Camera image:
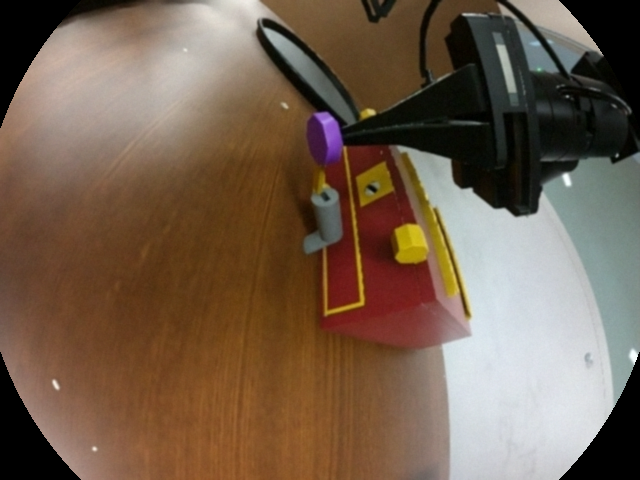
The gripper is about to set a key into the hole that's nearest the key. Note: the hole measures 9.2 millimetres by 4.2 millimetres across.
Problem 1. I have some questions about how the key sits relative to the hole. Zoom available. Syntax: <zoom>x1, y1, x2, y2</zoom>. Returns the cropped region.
<zoom>250, 140, 350, 240</zoom>
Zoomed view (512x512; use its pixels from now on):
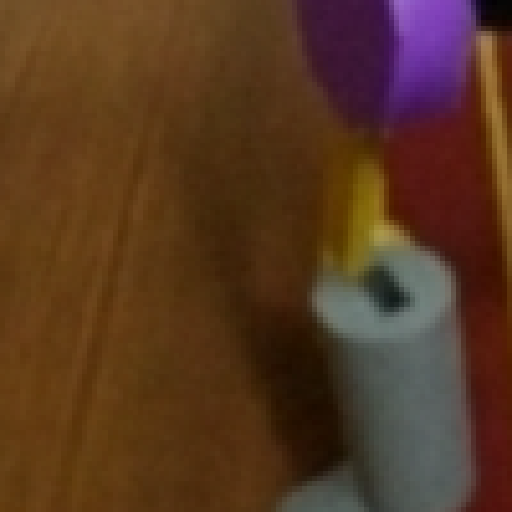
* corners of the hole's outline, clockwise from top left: (352, 274), (381, 262), (414, 304), (384, 317)

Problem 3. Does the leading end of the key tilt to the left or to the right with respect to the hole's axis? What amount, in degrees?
left, 12°

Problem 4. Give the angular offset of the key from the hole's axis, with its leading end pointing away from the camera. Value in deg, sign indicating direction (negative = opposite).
+8

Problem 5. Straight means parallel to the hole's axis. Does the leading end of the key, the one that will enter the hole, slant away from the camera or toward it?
away
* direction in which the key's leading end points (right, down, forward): [-0.09, 0.51, 0.86]
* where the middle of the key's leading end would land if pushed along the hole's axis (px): (344, 278)
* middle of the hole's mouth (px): (382, 288)

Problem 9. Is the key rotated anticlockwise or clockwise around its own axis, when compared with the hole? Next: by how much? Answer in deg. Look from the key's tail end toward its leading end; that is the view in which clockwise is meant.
Hard to tell from this view: probably between 12° clockwise and 16° anticlockwise. A closer look or another angle would help.
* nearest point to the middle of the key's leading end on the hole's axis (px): (381, 277)
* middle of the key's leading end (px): (342, 267)
